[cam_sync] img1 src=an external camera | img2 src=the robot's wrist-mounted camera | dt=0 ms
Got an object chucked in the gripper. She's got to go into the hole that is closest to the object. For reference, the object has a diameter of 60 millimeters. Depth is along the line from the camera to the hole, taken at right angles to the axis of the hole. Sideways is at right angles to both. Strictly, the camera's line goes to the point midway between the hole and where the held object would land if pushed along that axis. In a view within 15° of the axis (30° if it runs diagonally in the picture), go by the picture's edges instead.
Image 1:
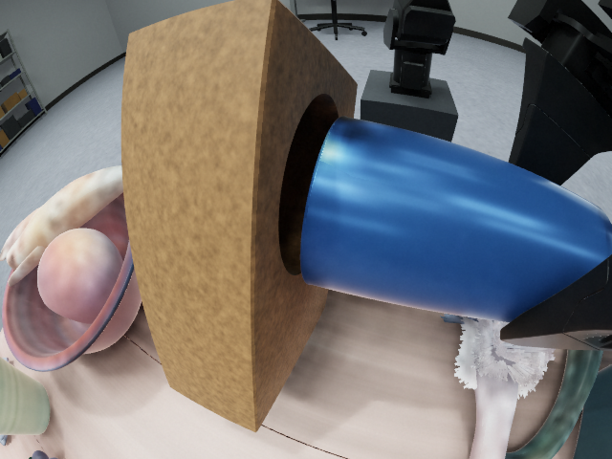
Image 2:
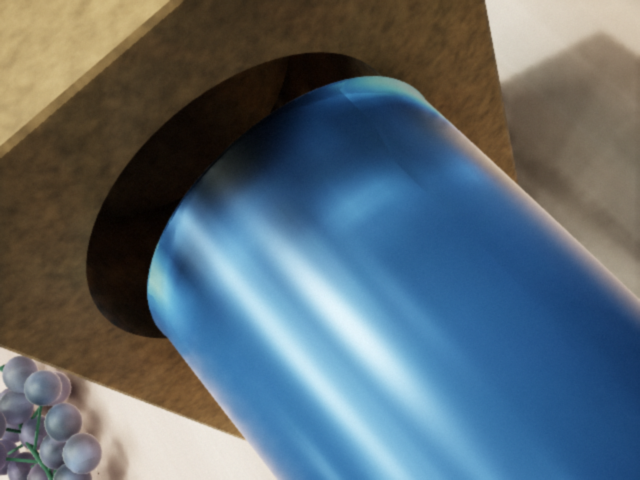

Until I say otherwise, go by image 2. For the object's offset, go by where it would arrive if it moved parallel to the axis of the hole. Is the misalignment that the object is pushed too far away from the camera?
Yes
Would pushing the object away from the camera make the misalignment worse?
Yes
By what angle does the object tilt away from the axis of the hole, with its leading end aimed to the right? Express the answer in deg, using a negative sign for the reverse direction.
-1
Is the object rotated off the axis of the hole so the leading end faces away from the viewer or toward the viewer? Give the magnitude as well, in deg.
1 deg toward
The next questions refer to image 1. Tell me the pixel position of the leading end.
[329, 200]
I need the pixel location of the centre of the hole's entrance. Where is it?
[317, 185]
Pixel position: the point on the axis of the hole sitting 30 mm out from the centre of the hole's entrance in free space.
[406, 203]
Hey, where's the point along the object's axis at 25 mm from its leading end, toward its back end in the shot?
[399, 216]
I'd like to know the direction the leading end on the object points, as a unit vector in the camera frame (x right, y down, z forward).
[-0.94, -0.23, 0.25]
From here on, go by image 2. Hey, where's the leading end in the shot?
[299, 221]
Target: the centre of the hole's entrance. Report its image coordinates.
[257, 210]
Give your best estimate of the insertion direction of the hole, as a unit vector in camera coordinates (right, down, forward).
[-0.58, -0.65, 0.49]
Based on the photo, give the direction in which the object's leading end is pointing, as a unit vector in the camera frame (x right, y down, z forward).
[-0.60, -0.65, 0.47]
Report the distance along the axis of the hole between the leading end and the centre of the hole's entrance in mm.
4 mm
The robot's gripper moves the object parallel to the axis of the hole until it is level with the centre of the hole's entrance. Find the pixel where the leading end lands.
[287, 207]
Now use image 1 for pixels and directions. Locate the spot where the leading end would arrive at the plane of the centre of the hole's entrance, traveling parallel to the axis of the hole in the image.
[319, 198]
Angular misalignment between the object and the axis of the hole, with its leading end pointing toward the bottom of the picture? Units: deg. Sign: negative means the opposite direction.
-1
